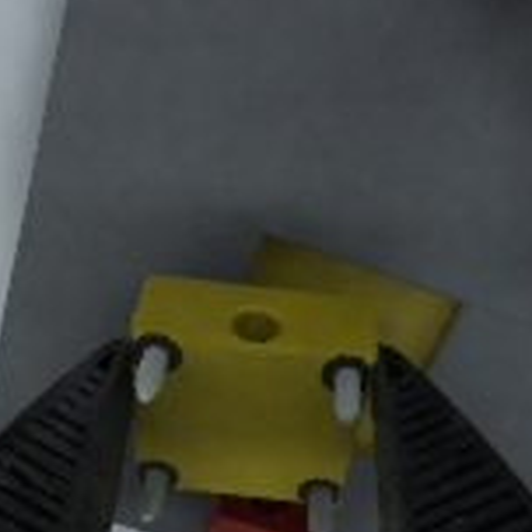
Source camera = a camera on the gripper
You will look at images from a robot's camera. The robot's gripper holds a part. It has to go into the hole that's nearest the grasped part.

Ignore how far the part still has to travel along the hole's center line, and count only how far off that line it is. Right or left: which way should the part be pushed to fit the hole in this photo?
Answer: It should be pushed to the right.

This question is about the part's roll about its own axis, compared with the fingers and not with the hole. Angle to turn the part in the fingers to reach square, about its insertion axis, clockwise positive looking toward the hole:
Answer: -5°

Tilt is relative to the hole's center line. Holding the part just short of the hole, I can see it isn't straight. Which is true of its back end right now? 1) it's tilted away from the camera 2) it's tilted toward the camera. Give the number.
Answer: 1

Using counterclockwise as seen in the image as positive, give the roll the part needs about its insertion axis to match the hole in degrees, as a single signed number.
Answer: -13

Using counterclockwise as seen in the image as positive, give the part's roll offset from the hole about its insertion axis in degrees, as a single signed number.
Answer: 13
